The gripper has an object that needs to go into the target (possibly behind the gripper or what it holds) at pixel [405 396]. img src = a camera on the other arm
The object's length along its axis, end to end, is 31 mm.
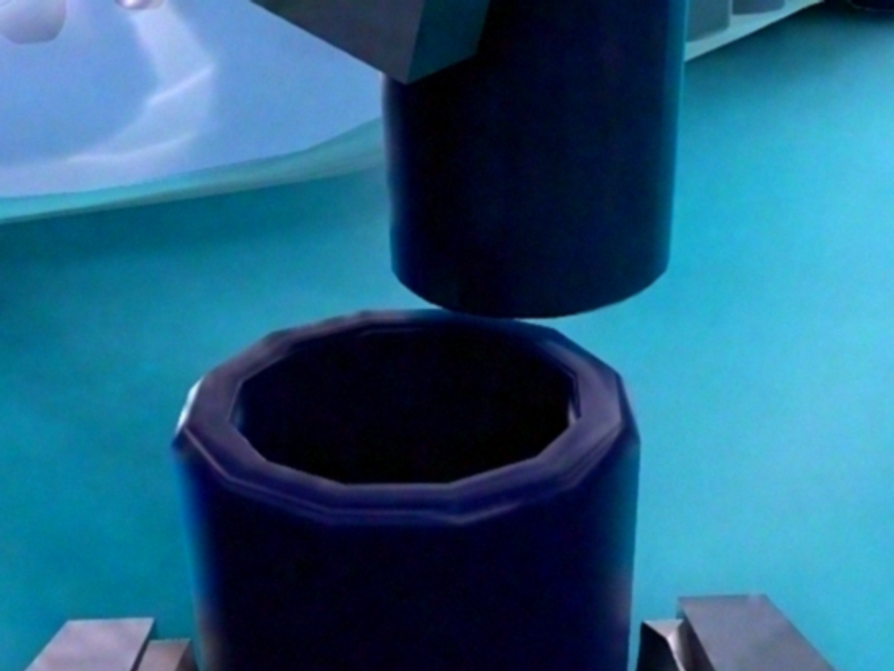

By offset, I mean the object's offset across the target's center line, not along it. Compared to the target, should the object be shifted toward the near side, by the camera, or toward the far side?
Toward the near side, 10.2 mm.
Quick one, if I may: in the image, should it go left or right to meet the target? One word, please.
left
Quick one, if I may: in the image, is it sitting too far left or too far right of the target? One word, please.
right
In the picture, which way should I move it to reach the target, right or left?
left
